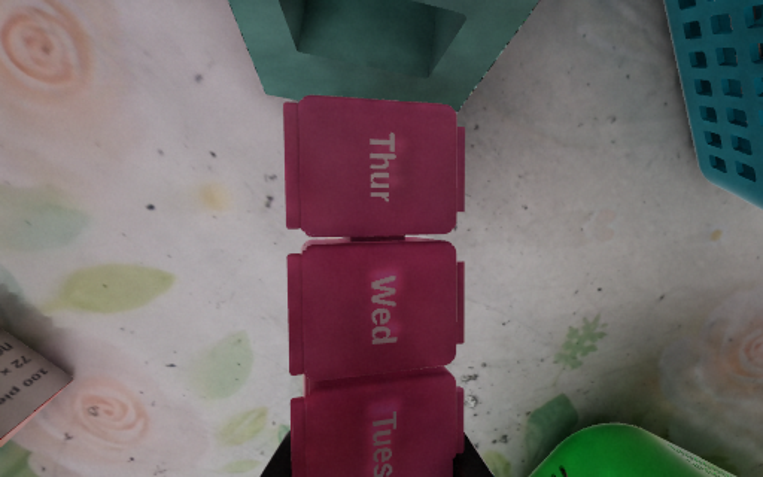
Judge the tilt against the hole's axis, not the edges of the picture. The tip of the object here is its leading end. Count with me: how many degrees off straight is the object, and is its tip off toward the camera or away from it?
9 degrees, toward the camera.
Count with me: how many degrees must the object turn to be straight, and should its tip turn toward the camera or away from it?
9 degrees, away from the camera.
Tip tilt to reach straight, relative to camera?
9° away from the camera.
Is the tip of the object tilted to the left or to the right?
The tip is tilted to the left.
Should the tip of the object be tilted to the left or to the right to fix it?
The tip should be tilted to the right.
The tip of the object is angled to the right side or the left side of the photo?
It is angled to the left side.
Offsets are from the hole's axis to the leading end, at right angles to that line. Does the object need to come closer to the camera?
Yes.
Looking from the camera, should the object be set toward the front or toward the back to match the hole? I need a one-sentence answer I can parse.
It should be set toward the front.
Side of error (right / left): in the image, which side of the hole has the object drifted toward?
Right
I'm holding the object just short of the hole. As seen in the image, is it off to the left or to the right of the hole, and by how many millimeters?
To the right, 3.8 mm
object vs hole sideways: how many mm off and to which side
3.8 mm, right
